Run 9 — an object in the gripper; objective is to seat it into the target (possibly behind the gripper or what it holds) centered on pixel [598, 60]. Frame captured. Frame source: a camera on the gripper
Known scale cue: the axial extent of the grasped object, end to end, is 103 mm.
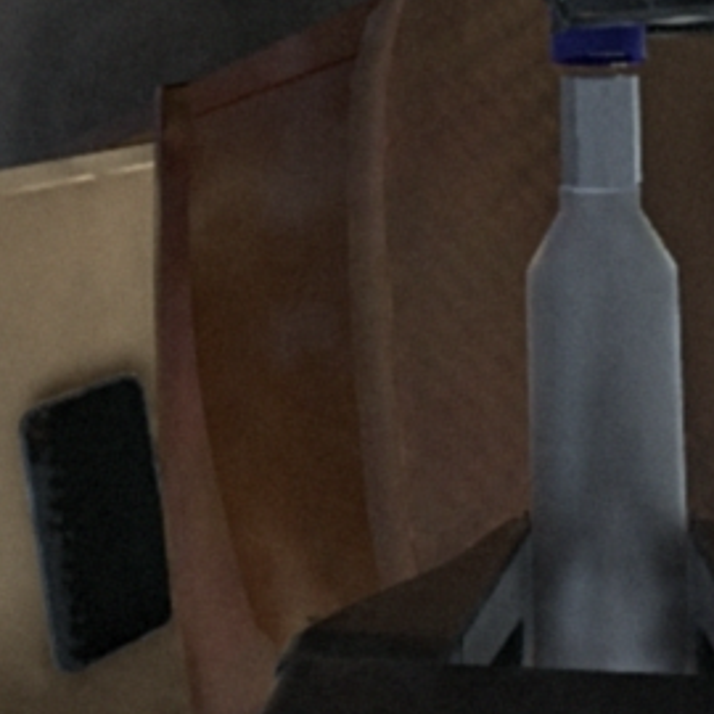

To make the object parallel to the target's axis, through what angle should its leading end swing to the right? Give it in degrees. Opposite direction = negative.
0.0

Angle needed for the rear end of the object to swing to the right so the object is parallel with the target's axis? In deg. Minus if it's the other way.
0.0

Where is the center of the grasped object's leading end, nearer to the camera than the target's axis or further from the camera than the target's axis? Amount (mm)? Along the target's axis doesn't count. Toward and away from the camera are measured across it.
Hard to tell from this view: probably between 23.0 mm nearer and 7.0 mm nearer. I'd look again from closer, or from another side.

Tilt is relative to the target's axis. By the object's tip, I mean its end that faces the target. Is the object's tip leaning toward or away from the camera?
It's leaning toward the camera.

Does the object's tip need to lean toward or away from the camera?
It needs to lean away from the camera.

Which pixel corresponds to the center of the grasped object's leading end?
[599, 76]

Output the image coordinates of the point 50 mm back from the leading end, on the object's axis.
[606, 373]

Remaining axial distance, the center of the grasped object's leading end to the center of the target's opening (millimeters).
4.1 mm

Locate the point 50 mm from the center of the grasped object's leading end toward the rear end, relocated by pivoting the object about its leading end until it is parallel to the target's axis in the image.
[607, 386]

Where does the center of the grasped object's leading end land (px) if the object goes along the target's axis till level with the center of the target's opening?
[598, 52]
